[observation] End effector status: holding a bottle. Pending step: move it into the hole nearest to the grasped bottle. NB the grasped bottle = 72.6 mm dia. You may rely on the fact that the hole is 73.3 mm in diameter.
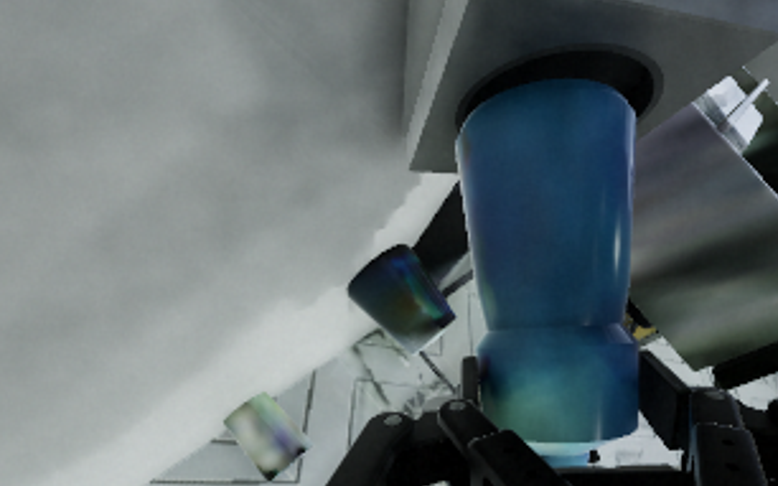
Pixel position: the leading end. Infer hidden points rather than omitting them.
(541, 129)
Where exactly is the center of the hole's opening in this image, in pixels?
(553, 115)
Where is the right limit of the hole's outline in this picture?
(652, 97)
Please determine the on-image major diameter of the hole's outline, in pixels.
195 px
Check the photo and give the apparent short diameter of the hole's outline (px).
99 px
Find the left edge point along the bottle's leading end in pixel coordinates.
(462, 142)
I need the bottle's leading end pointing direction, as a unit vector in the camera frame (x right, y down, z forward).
[-0.05, -1.00, 0.03]
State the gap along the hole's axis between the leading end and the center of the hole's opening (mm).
2.1 mm
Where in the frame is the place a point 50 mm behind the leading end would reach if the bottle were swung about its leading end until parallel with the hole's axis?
(549, 247)
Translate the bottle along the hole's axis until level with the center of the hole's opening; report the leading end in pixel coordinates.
(540, 124)
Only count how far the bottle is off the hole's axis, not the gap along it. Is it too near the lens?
No
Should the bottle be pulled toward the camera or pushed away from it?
pulled
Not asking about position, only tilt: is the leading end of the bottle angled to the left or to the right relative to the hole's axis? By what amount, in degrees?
Right, 1°
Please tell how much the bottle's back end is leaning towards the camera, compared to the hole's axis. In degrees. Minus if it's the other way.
0
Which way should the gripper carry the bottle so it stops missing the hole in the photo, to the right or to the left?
It should carry it to the right.
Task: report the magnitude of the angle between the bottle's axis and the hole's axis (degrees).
1°
